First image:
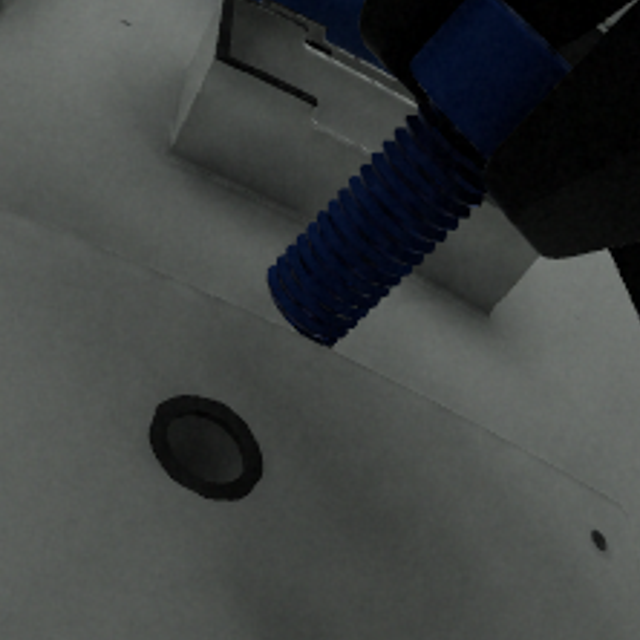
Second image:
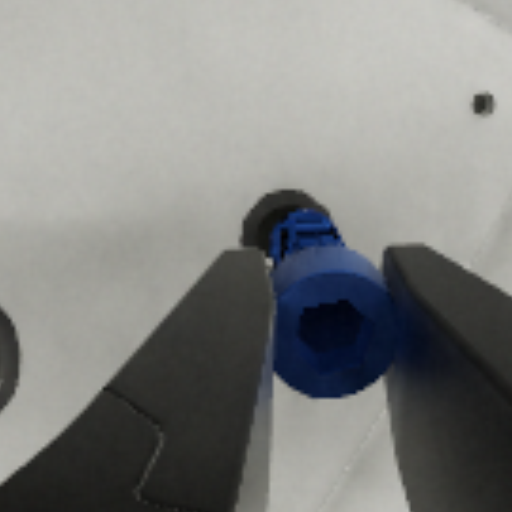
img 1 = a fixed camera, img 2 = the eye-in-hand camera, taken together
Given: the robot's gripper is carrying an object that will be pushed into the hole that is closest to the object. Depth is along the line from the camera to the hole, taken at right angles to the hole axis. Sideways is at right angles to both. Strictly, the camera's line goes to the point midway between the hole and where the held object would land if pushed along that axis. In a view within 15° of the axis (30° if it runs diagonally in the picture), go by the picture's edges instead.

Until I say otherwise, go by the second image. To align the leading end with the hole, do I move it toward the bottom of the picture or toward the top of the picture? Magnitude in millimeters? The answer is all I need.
down, 2.3 mm
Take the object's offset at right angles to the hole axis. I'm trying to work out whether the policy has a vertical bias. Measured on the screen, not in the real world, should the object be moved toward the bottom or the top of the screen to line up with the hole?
Bottom
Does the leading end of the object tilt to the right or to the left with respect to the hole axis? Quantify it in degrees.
right, 2.8°
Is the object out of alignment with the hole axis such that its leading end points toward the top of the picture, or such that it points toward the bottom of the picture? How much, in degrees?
up, 9.6°
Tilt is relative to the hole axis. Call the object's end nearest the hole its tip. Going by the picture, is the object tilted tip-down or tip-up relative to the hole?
tip-up
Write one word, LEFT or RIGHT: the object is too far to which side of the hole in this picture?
LEFT
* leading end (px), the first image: (301, 307)
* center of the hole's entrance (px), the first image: (208, 445)
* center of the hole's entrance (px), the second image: (288, 238)
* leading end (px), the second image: (304, 242)
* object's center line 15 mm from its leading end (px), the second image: (317, 286)
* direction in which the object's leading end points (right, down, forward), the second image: [0.04, -0.22, 0.98]
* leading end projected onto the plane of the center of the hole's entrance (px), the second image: (281, 220)
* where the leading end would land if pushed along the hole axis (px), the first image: (192, 455)
